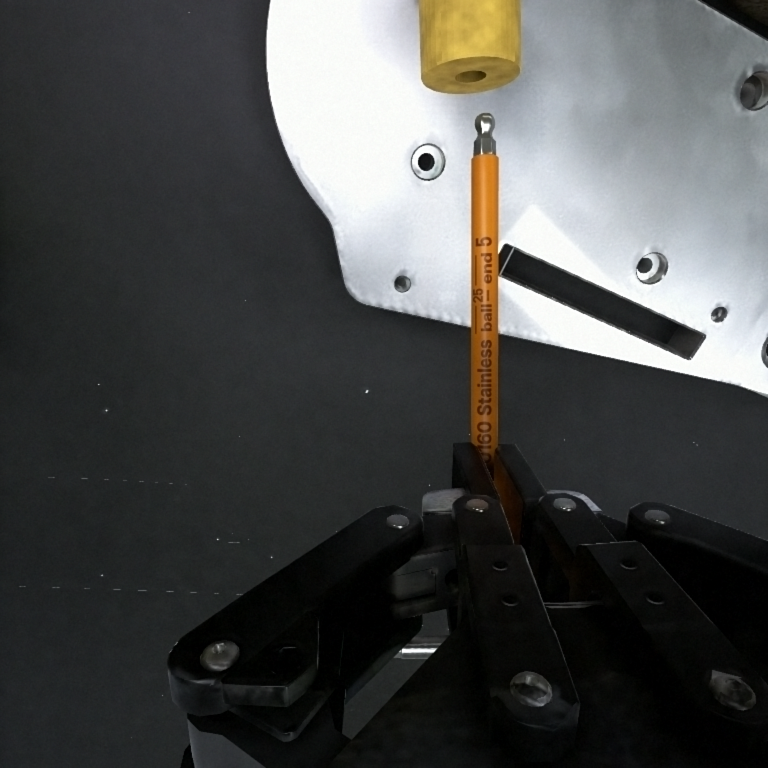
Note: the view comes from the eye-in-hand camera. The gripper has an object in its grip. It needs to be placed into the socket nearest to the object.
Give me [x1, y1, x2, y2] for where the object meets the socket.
[410, 10, 620, 220]
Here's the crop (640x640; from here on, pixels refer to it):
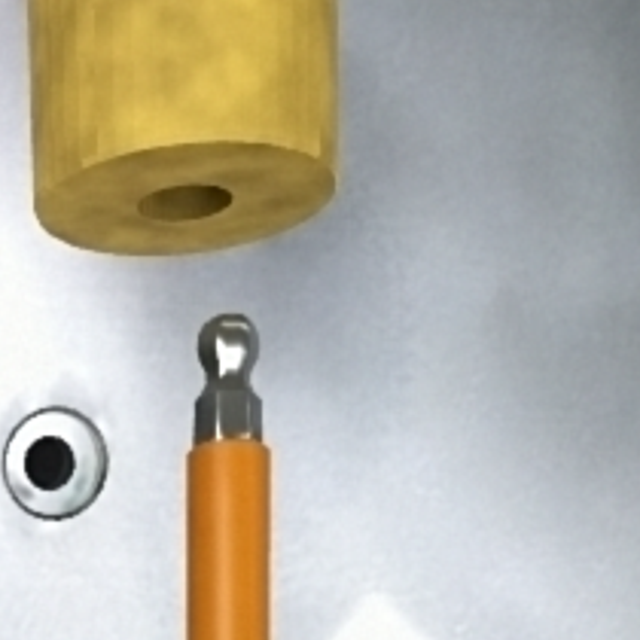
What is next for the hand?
Swing the object's rear end 3 degrees farther from the camera, pivoting on its leading end. Move the object 3.8 mm left. Then slide it straight in.
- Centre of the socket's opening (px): (184, 203)
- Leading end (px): (228, 320)
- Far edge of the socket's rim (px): (185, 220)
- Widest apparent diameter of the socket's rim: 97 px
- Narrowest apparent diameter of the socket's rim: 35 px
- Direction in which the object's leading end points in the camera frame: [-0.01, -1.00, -0.08]
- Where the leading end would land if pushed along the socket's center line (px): (226, 198)
